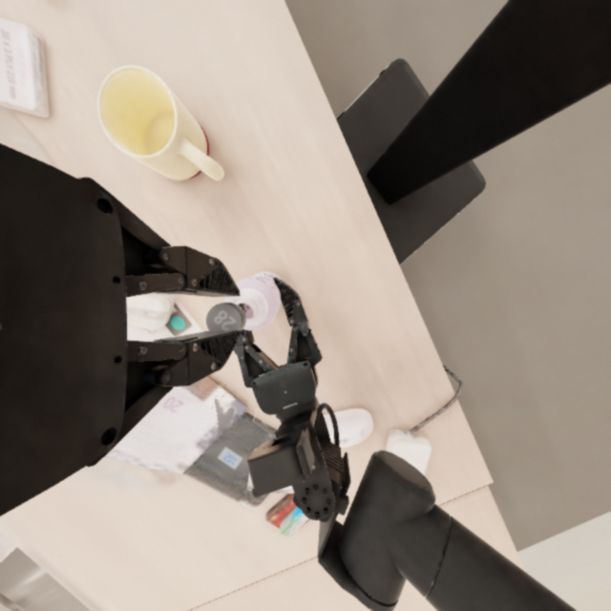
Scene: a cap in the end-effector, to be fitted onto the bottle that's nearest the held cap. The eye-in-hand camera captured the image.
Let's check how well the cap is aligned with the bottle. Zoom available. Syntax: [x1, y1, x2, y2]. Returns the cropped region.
[180, 260, 280, 360]
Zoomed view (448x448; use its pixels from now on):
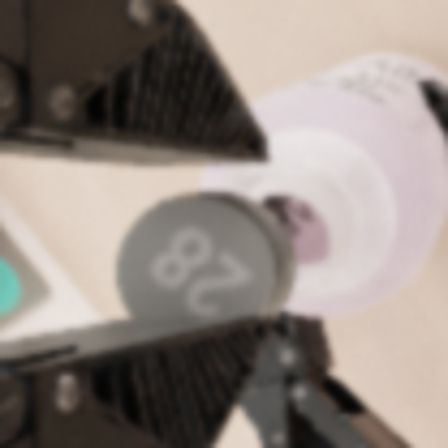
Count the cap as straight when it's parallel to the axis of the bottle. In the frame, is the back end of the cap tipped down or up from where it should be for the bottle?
up
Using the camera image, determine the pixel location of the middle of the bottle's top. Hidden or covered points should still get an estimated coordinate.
(282, 241)
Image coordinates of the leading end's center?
(219, 267)
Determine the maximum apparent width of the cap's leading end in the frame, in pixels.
158
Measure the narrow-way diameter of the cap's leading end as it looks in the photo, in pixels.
151
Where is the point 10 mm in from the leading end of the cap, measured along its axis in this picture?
(206, 269)
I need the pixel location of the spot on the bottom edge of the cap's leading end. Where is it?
(220, 343)
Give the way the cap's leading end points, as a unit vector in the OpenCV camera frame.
[-0.10, 0.02, 0.99]
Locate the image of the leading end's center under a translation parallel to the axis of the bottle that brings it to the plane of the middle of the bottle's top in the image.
(252, 237)
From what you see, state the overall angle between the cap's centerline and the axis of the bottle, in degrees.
14.3
